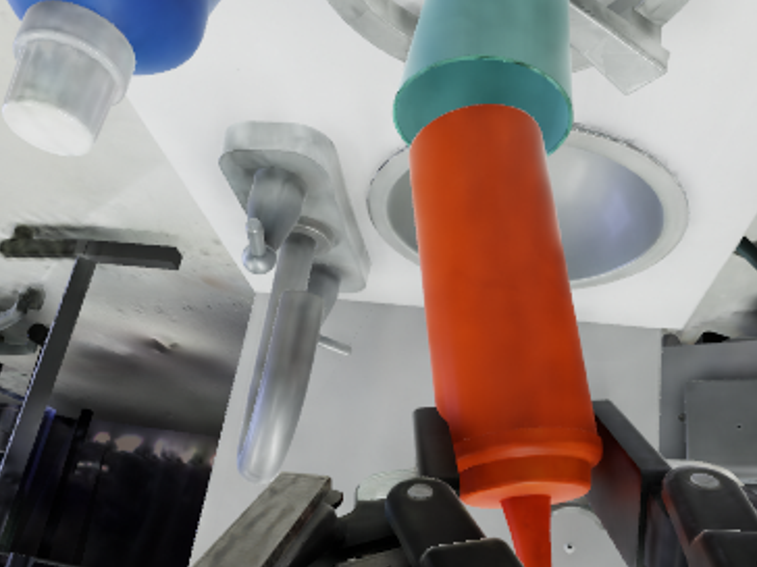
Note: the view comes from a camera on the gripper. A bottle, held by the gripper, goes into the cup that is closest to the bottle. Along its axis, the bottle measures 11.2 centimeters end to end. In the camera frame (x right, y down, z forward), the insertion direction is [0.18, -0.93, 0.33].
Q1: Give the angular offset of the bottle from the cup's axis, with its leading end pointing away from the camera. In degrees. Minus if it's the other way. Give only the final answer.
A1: 3

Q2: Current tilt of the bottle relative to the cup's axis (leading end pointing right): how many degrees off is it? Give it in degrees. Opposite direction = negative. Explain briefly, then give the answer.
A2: Leading end at [474, 147]
50 mm back along its center line: [498, 317]
If it were straight, that would be at [449, 320]
The difference has a component of 47.8 px right
At about 4.24 px/mm, that's 47.8 / 4.24 = 11.3 mm
Its back end leans asin(11.3 / 50) = 13° that way, so its leading end points left
Answer: -13

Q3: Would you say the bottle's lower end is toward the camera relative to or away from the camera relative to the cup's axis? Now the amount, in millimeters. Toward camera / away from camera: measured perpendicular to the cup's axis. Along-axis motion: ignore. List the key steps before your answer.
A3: Leading end at [474, 147], cup at [480, 121]
Gap along the axis ≈ 11.0 mm
Pushed straight in, it lands at [478, 113]
Its miss has a component of 7.0 px toward the camera
Scale that way ≈ 2.41 px/mm
Offset = 7.0 / 2.41 = 2.9 mm
Answer: 2.9 mm toward
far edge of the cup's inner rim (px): [473, 170]
